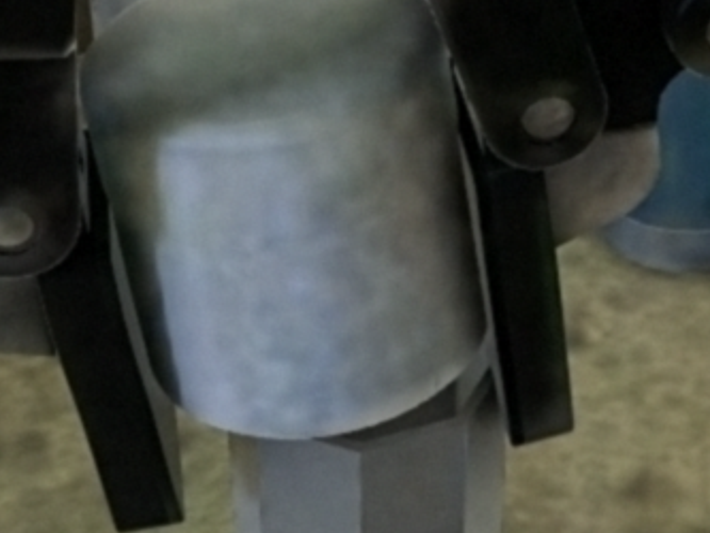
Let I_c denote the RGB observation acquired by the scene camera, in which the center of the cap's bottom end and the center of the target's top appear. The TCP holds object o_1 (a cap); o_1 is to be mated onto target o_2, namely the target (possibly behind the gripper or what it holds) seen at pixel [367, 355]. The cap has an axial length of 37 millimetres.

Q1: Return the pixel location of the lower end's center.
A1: x=323, y=336
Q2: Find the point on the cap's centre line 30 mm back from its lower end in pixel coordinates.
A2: x=276, y=93
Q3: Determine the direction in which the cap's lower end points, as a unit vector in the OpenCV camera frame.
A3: [0.07, 0.84, 0.54]
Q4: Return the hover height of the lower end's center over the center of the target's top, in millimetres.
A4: 4.6 mm
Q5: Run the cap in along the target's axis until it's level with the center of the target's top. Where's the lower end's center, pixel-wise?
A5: x=324, y=370
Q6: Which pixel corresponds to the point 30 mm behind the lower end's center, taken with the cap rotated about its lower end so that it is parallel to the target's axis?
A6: x=316, y=92
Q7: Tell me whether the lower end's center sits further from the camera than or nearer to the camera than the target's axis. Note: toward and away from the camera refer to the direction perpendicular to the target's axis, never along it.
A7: nearer
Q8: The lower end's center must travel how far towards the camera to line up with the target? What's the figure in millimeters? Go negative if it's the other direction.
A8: -2.2
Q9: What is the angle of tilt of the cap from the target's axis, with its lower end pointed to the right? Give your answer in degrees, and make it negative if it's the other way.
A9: 7
